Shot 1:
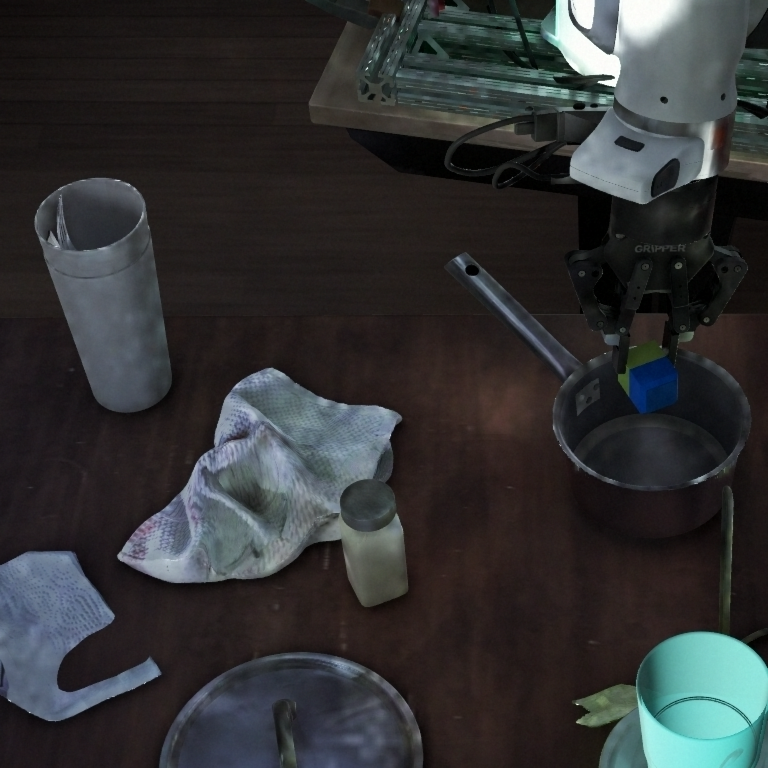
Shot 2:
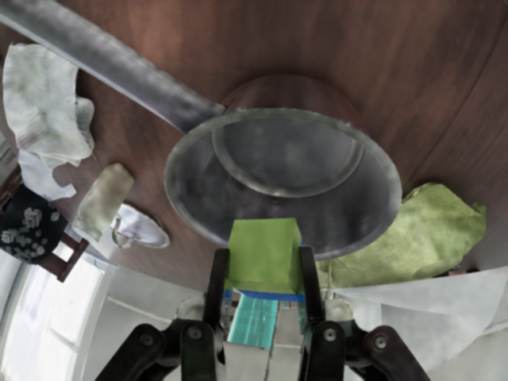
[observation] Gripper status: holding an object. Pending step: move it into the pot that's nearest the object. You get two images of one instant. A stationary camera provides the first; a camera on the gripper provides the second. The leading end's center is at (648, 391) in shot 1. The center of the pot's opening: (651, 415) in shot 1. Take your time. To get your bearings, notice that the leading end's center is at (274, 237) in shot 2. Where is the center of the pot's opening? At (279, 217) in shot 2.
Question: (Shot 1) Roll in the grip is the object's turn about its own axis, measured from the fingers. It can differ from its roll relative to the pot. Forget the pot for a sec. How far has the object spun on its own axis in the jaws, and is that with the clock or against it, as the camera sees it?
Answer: 16 degrees against the clock
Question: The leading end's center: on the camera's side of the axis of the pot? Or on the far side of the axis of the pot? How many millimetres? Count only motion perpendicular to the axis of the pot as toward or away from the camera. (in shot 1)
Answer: far side, 7.9 mm
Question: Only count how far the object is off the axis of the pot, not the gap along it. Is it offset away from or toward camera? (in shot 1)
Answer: Away
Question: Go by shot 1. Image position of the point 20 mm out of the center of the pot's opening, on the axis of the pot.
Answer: (651, 398)
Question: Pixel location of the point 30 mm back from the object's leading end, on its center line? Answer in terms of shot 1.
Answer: (648, 365)
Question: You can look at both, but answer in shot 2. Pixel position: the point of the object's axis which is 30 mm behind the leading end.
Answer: (265, 289)
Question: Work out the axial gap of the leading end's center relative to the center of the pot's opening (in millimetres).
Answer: 19.3 mm
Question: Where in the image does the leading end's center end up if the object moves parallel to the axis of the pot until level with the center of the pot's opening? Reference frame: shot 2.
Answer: (277, 210)
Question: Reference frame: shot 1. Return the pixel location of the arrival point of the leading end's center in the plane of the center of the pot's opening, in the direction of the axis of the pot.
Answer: (647, 408)
